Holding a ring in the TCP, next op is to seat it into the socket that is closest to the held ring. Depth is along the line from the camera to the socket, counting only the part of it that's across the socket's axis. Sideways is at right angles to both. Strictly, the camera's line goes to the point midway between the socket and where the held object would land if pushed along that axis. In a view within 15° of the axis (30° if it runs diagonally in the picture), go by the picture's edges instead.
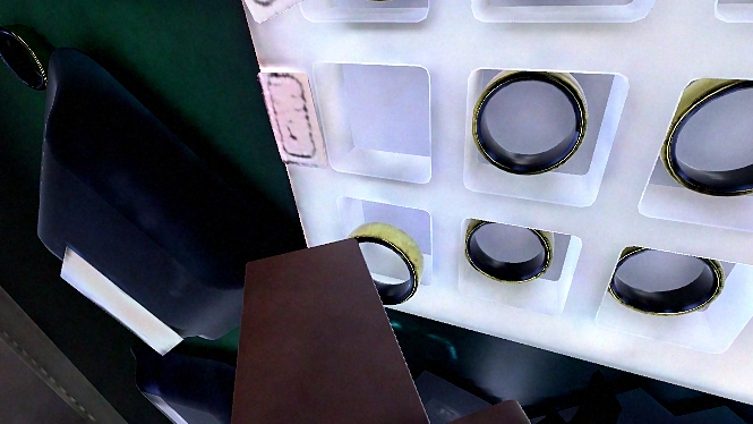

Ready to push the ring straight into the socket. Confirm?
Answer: Not yet. Swing the ring's tail end 6 degrees away from the camera, pivoting on its leading end. Move the ring 0.19 cm left. Then push it straight in.
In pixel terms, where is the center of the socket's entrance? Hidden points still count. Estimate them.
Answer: x=385, y=242
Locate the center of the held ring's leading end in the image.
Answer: x=384, y=256
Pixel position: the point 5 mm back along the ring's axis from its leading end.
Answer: x=378, y=267
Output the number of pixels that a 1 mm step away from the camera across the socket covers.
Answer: 2.4
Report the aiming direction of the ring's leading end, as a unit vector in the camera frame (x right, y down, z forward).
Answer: [0.30, -0.49, 0.82]
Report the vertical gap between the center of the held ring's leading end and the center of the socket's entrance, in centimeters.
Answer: 0.43 cm
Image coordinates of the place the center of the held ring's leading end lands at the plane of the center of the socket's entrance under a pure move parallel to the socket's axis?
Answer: x=390, y=247
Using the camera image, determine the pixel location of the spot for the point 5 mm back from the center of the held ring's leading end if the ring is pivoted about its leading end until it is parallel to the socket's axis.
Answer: x=377, y=268
